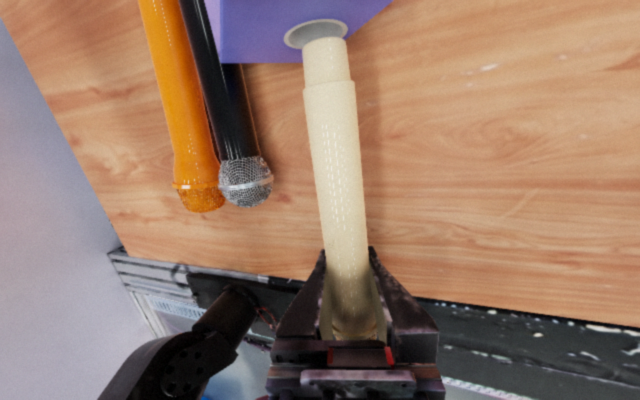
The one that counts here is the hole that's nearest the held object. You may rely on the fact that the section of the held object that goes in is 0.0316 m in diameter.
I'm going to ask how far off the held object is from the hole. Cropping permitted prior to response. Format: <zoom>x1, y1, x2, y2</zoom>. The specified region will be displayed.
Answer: <zoom>170, 0, 480, 310</zoom>
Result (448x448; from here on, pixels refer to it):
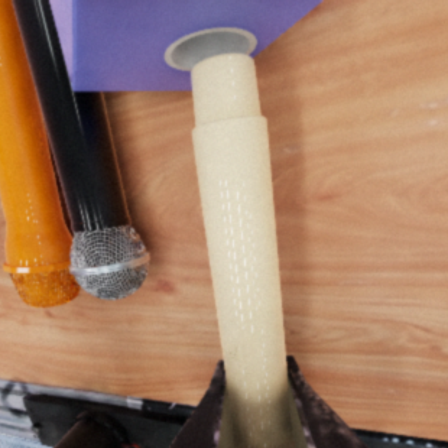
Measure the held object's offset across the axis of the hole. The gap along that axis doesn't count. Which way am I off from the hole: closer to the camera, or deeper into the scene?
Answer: Closer to the camera.
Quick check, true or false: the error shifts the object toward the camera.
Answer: True
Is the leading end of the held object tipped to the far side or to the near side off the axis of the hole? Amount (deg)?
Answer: 0.0°
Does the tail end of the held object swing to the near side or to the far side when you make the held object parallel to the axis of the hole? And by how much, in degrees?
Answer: 0.0°
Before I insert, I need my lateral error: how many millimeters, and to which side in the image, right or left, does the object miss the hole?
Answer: 4.0 mm, right
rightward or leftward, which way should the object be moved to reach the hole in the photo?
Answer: leftward
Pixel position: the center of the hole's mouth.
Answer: (210, 52)
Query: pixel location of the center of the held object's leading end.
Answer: (221, 66)
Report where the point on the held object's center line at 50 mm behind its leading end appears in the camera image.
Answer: (236, 198)
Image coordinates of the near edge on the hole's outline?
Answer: (207, 33)
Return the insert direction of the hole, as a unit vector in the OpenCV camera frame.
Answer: [-0.13, -0.93, -0.34]
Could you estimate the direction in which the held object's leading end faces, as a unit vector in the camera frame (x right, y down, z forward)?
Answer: [-0.14, -0.93, -0.34]
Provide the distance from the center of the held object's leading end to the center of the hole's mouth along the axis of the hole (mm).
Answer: 7.3 mm
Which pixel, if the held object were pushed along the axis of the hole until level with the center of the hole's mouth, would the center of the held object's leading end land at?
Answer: (219, 43)
